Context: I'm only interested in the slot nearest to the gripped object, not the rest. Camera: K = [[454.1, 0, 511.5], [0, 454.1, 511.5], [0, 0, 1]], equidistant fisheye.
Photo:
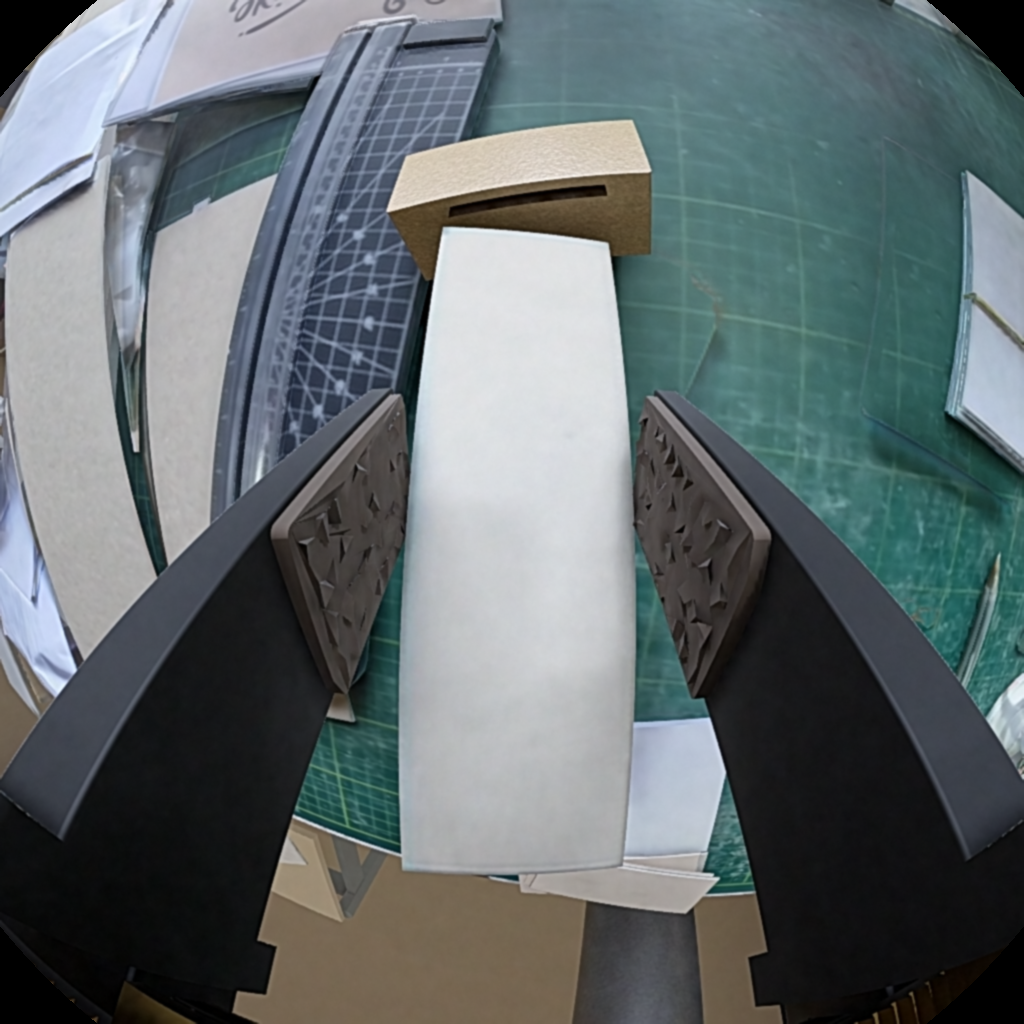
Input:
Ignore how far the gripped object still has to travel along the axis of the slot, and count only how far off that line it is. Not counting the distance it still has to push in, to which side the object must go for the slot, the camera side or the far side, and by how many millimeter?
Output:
To the camera side, 4.0 mm.

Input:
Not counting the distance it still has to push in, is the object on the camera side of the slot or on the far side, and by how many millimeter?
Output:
On the far side, 4.0 mm.

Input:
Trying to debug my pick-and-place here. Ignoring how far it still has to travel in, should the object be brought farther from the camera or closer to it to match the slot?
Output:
Closer

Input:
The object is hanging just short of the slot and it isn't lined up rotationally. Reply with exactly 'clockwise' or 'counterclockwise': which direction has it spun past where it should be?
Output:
clockwise

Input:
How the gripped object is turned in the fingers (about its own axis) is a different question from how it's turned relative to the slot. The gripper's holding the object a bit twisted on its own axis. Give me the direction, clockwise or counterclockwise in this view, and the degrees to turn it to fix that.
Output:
Counterclockwise, 6.0°

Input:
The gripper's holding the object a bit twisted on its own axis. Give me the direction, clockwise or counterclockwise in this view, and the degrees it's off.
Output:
Clockwise, 6.0°
